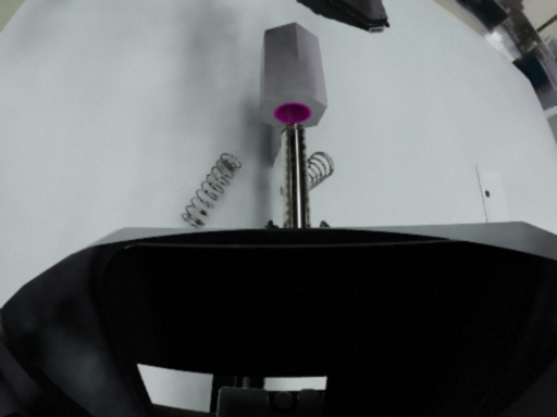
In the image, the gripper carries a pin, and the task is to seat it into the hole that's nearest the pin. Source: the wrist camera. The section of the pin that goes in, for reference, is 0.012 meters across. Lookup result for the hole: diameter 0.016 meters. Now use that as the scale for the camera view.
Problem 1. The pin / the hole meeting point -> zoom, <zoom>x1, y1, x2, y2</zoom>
<zoom>220, 60, 370, 210</zoom>
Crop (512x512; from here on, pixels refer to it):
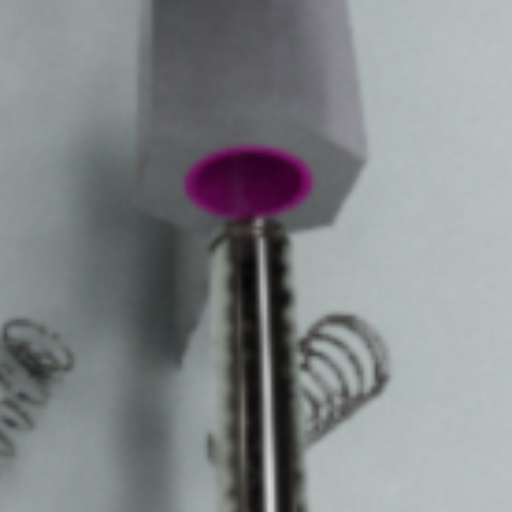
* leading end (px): (250, 238)
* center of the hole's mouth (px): (248, 184)
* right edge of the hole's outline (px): (303, 182)
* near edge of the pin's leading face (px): (249, 213)
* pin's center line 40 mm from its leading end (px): (261, 491)
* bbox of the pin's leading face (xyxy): [210, 213, 291, 261]
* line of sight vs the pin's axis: 53°

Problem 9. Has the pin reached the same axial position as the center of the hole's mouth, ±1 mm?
no
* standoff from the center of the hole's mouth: 7.2 mm
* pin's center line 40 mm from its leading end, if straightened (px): (261, 500)

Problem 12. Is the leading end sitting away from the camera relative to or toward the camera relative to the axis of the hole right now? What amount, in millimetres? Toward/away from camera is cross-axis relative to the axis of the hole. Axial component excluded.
away, 3.8 mm

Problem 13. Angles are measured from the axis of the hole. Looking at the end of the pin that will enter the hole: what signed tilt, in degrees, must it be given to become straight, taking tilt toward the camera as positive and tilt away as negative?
5°
